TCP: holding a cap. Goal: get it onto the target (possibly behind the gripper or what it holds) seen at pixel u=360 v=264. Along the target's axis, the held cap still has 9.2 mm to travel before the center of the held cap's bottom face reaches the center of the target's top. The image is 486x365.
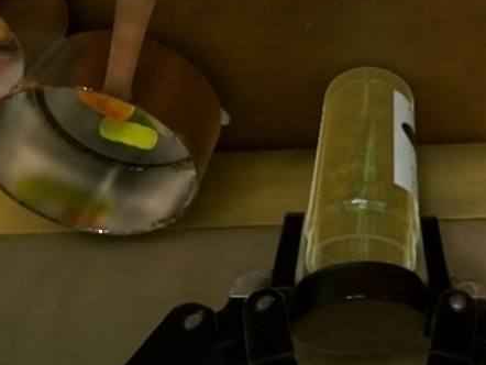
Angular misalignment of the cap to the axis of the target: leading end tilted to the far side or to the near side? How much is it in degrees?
1.2° to the near side
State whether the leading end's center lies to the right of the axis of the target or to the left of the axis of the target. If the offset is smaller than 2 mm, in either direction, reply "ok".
ok
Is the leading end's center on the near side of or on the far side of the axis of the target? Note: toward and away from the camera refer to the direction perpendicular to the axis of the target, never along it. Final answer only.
far side
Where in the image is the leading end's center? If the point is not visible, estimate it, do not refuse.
(359, 292)
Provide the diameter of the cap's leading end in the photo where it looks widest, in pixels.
130
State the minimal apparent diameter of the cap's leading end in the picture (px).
60
